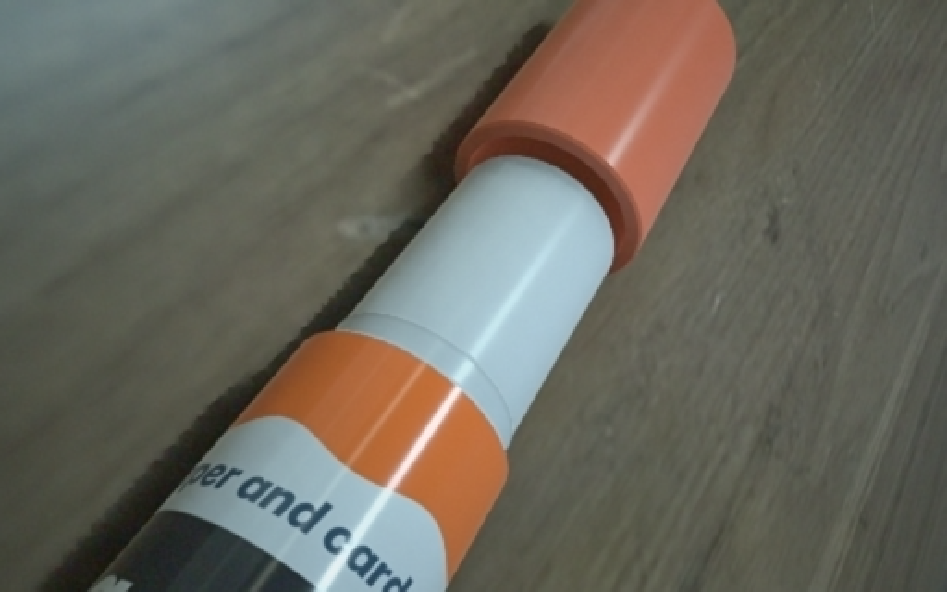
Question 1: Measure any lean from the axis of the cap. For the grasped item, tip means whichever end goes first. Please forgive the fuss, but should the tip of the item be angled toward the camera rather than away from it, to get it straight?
Yes
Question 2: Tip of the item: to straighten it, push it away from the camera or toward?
Toward
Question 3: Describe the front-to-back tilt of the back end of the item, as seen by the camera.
Leaning toward the camera
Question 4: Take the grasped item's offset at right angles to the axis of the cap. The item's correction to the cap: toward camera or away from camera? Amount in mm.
Toward camera, 2 mm.
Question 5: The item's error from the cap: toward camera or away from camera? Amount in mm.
Away from camera, 2 mm.
